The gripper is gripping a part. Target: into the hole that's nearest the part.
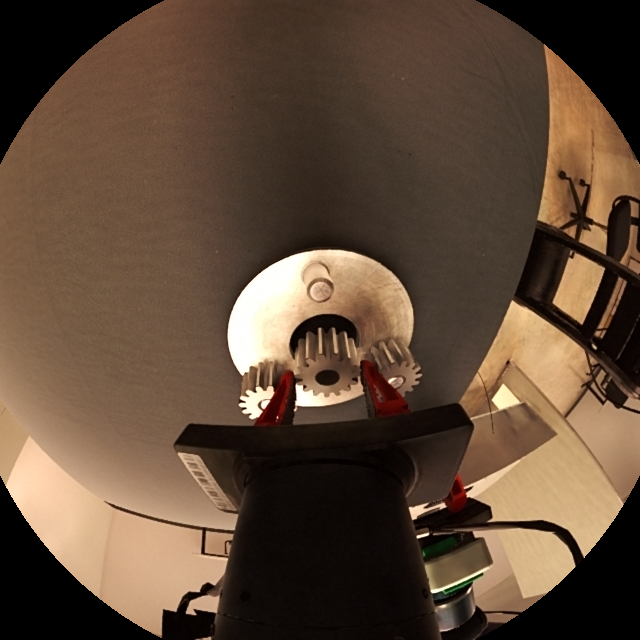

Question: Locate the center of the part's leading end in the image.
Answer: [325, 350]
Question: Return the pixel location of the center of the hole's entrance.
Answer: [325, 344]
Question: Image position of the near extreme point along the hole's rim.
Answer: [317, 315]
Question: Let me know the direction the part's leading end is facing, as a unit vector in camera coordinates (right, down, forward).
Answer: [-0.02, -0.58, 0.82]
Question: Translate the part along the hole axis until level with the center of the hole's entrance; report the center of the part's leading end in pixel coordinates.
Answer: [325, 347]
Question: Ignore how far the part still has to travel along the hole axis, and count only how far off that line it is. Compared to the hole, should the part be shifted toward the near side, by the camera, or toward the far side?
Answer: Toward the near side, 2 mm.
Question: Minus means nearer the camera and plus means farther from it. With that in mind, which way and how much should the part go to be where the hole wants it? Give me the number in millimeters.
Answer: -2 mm
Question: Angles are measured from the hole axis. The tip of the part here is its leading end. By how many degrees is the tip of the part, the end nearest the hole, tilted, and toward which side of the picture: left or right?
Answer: 7° to the right
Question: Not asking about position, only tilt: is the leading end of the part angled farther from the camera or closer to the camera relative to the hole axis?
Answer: Closer
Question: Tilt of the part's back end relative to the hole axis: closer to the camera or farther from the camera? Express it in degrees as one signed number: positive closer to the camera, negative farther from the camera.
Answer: -3
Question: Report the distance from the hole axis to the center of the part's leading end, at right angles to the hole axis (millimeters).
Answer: 2 mm
